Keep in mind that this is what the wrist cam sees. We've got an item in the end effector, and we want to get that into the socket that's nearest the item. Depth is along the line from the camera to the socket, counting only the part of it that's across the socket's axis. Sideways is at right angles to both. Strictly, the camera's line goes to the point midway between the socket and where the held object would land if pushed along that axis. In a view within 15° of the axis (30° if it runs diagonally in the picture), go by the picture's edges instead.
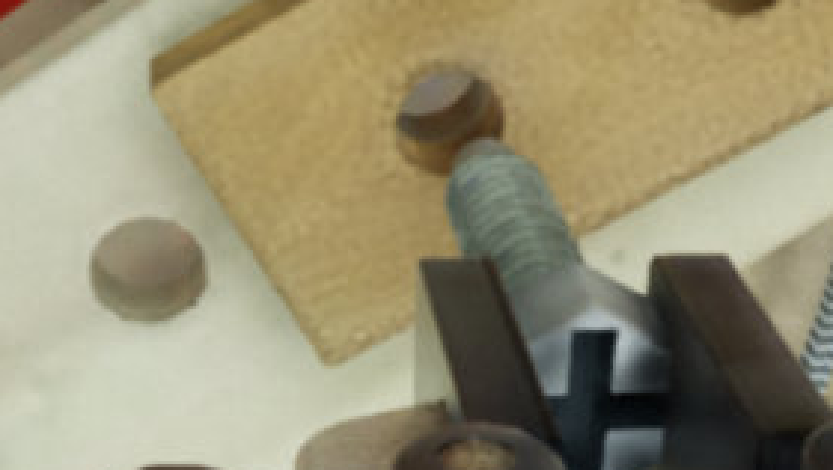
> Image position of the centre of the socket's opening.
(450, 124)

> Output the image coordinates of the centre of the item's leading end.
(483, 166)

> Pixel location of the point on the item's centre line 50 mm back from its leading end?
(583, 405)

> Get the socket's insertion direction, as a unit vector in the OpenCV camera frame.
[-0.11, -0.48, 0.87]

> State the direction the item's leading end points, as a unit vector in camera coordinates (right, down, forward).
[-0.11, -0.50, 0.86]

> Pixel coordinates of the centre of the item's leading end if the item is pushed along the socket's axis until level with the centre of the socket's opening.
(472, 138)

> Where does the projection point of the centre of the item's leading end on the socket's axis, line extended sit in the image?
(461, 152)

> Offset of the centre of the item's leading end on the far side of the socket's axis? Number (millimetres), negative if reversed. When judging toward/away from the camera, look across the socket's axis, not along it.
2.6

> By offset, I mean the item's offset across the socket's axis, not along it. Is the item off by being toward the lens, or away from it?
Away from the lens, 2.6 mm.
